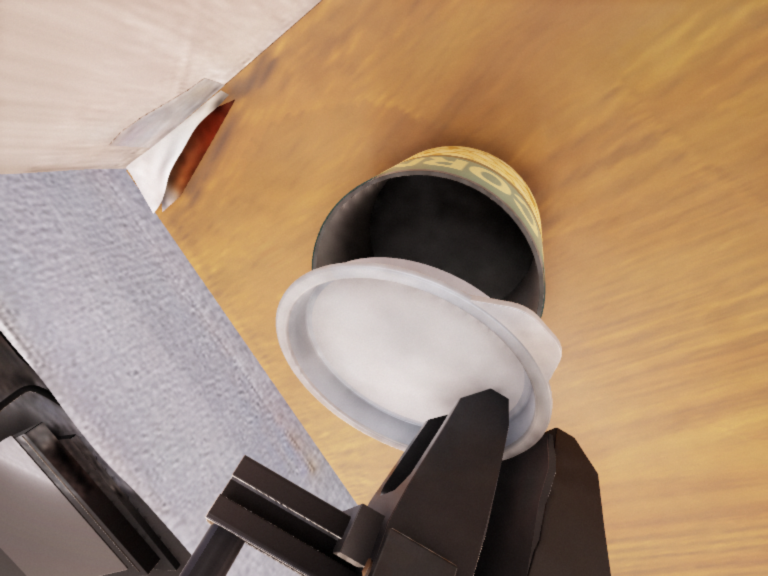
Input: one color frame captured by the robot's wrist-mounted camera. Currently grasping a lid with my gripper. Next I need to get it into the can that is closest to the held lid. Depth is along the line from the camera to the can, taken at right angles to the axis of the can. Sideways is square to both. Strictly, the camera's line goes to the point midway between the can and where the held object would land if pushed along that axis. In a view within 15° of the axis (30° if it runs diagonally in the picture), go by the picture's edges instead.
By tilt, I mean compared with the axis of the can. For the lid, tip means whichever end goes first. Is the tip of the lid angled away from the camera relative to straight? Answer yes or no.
no

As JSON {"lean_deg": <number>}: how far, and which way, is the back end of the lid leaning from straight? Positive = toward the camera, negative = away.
{"lean_deg": -19}

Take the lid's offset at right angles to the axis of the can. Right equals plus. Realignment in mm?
-5.6 mm

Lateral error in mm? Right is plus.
5.6 mm

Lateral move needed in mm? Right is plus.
-5.6 mm

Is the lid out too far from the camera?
Yes

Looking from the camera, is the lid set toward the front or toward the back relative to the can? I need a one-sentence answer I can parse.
It is set toward the back.

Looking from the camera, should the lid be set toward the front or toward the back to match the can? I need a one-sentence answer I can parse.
It should be set toward the front.
